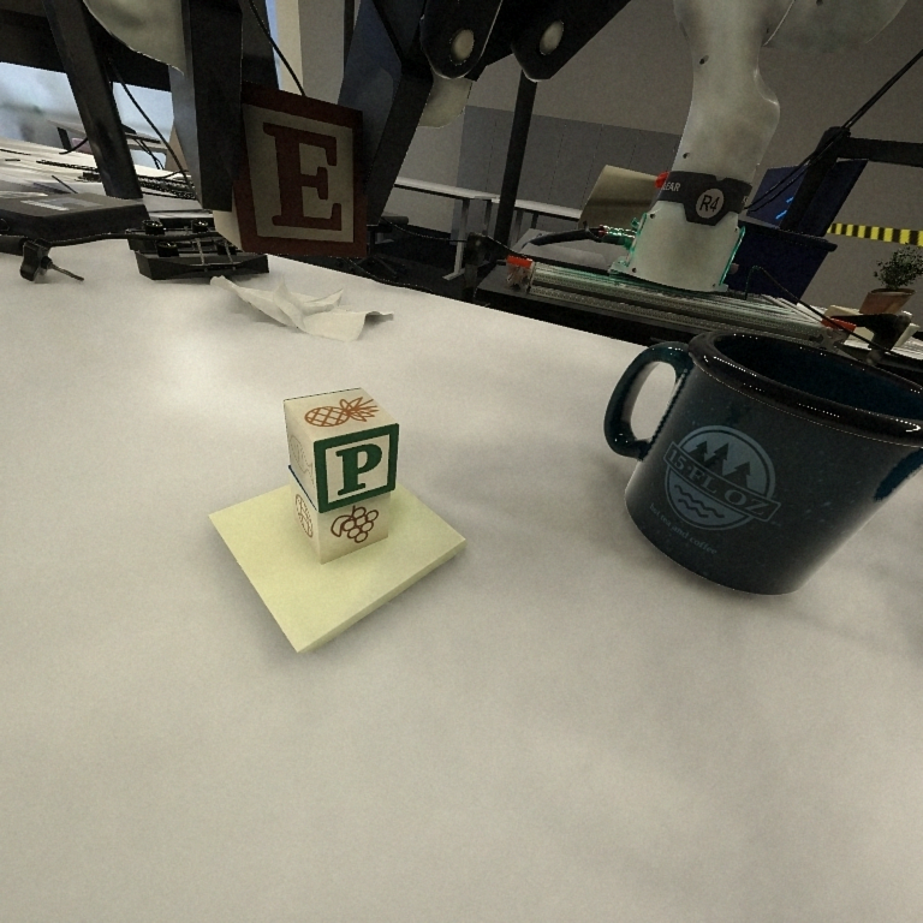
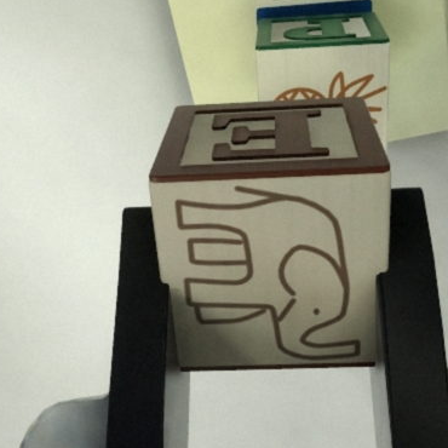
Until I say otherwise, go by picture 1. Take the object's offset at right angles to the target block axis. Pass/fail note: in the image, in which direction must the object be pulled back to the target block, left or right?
Right
